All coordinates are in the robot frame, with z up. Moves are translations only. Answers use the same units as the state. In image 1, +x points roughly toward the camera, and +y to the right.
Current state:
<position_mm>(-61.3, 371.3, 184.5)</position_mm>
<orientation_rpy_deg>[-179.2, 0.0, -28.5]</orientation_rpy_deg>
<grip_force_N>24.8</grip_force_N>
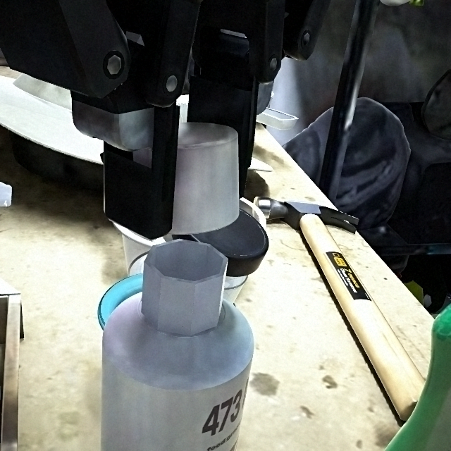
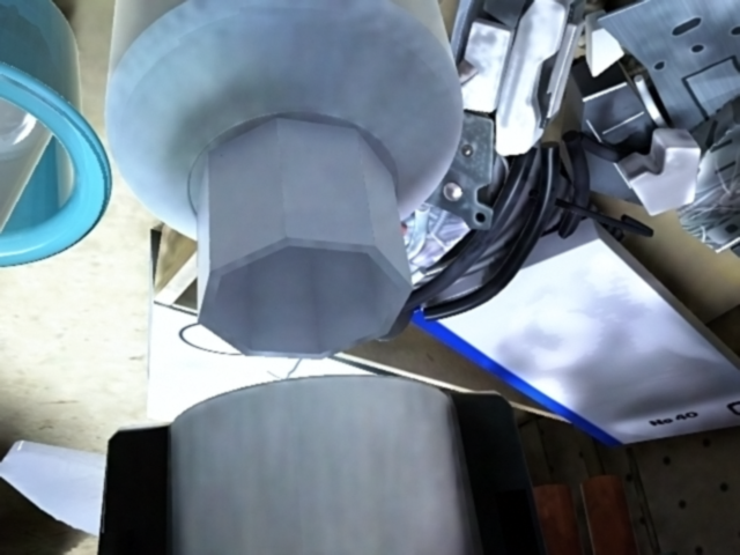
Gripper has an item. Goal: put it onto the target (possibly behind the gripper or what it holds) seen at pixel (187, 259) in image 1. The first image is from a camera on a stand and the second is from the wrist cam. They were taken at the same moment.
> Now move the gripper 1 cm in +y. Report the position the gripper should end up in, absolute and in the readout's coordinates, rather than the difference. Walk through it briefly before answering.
Now at (-61.3, 371.3, 184.5)
Move by (0.0, 10.0, 0.0)
x: -61.3 + 0.0 = -61.3
y: 371.3 + 10.0 = 381.3
z: 184.5 + 0.0 = 184.5
=> (-61.3, 381.3, 184.5)
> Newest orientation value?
[-179.2, 0.0, -28.5]
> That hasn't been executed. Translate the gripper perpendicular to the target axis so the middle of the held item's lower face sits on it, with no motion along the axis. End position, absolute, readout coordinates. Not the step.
(-60.0, 373.0, 184.5)
